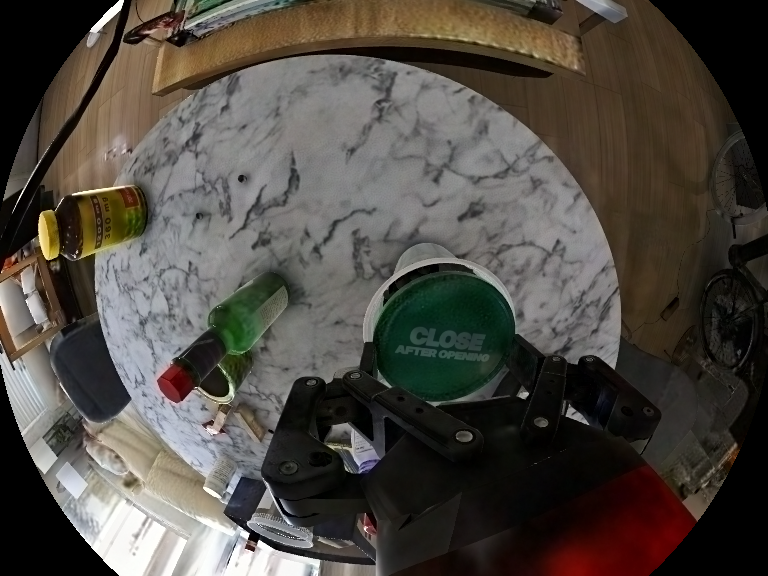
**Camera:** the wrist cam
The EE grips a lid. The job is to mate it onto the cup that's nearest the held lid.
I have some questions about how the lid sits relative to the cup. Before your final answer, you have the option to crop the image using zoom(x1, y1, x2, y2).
zoom(300, 220, 580, 500)
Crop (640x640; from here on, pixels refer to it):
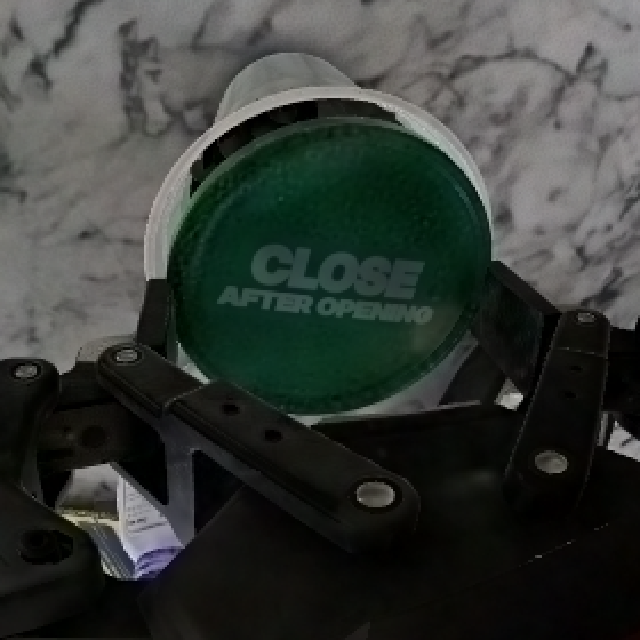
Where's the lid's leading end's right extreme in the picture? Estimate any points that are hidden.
(483, 227)
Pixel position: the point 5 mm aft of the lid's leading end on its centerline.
(335, 286)
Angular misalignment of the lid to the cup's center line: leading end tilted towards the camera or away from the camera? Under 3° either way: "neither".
neither
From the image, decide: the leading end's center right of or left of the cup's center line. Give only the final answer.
Right
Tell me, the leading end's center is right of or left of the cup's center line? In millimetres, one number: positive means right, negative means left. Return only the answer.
1.3
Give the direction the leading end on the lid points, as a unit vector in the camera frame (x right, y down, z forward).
[0.01, -0.32, 0.95]
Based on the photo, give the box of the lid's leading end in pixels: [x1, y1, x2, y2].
[167, 116, 482, 400]
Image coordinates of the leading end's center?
(331, 276)
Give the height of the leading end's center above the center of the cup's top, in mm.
4.5
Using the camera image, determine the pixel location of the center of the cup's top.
(324, 266)
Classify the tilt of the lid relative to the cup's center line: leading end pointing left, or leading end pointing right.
Left
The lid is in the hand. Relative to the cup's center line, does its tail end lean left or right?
Right
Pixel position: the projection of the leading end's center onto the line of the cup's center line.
(326, 274)
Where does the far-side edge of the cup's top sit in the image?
(354, 393)
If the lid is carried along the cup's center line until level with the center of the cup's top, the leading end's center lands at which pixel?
(329, 267)
